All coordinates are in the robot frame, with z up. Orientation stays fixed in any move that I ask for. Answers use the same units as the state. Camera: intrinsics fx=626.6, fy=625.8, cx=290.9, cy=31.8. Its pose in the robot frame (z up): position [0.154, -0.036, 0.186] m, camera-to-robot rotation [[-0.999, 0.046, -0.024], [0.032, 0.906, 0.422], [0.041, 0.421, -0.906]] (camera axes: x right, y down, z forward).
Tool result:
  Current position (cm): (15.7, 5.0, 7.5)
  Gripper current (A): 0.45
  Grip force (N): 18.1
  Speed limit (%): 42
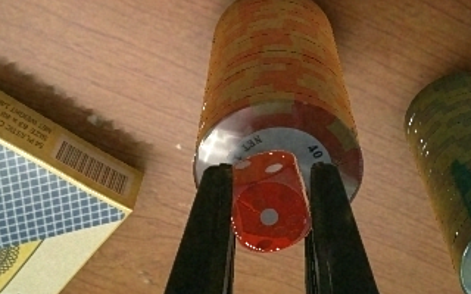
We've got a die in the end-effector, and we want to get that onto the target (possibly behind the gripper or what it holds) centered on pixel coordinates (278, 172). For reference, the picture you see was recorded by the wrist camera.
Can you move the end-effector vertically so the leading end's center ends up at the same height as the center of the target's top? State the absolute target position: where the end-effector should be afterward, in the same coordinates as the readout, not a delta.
(15.7, 5.0, 7.1)
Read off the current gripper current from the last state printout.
0.45 A
